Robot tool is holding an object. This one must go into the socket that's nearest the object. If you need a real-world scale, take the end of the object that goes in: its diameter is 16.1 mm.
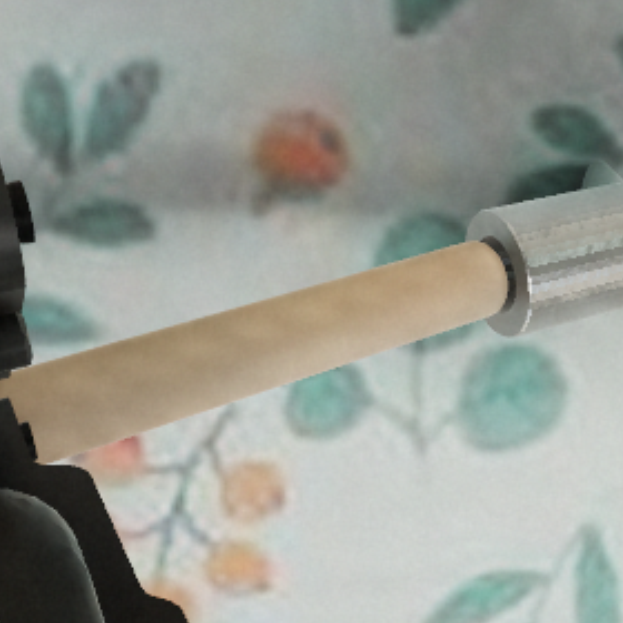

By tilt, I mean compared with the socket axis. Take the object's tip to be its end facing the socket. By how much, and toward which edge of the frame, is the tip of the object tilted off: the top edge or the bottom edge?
3° toward the top edge
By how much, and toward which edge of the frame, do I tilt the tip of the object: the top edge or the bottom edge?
3° toward the bottom edge
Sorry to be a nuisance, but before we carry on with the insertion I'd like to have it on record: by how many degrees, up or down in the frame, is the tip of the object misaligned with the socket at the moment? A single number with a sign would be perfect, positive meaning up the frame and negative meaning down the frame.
+3°
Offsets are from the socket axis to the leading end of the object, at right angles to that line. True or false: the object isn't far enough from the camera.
True
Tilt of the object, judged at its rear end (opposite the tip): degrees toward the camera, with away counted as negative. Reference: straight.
6°
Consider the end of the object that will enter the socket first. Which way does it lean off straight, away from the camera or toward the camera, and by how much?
Away from the camera, 6°
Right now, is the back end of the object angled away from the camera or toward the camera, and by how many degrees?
Toward the camera, 6 degrees
